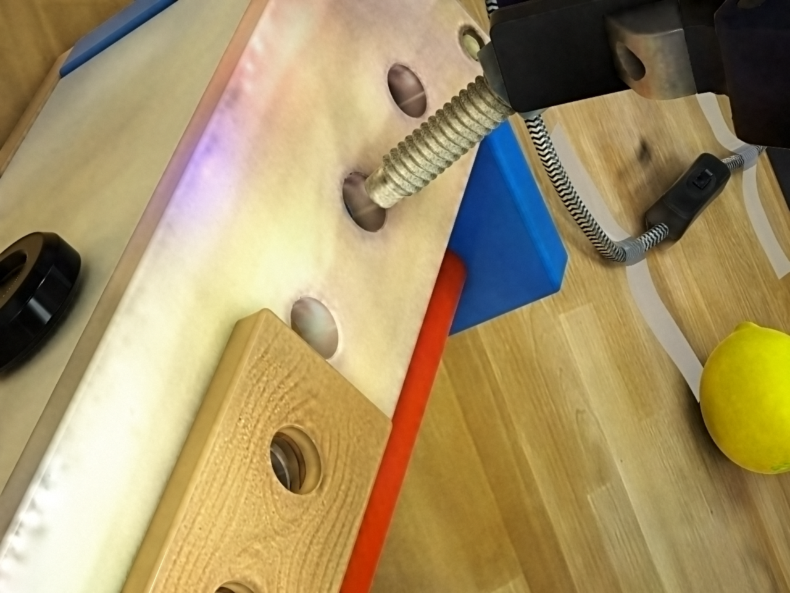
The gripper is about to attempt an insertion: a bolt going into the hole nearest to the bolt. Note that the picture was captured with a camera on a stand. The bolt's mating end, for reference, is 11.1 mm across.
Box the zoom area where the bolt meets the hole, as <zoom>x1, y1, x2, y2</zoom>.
<zoom>290, 50, 520, 280</zoom>
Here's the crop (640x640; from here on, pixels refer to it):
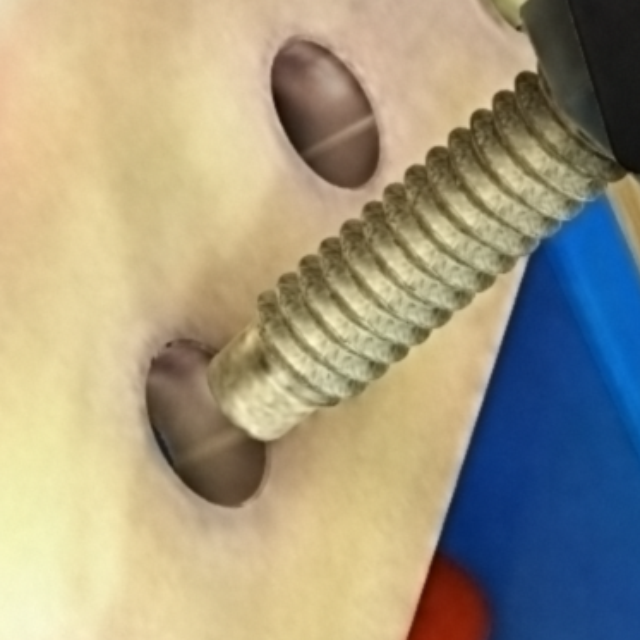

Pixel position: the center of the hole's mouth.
[208, 423]

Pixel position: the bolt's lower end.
[240, 402]

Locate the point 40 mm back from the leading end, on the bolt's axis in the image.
[592, 106]

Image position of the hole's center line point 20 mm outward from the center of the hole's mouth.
[387, 334]

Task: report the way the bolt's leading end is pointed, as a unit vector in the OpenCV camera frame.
[-0.69, 0.54, 0.48]

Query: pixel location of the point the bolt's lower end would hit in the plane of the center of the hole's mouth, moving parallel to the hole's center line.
[203, 421]

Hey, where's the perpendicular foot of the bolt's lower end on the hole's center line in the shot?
[245, 404]

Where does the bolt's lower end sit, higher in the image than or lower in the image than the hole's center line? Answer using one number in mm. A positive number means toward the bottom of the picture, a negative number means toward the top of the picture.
0

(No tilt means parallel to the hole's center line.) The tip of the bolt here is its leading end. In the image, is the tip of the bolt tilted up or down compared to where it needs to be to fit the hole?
down

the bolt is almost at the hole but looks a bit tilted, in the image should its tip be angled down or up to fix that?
its tip should be angled up.

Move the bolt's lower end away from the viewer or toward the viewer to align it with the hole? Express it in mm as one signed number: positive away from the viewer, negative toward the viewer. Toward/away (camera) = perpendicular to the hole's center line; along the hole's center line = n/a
1

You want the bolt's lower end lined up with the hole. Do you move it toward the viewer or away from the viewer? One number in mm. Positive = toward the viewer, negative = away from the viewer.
-1

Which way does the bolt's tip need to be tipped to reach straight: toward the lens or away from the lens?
Away from the lens, by 9°.

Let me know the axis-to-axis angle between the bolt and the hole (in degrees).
15 degrees
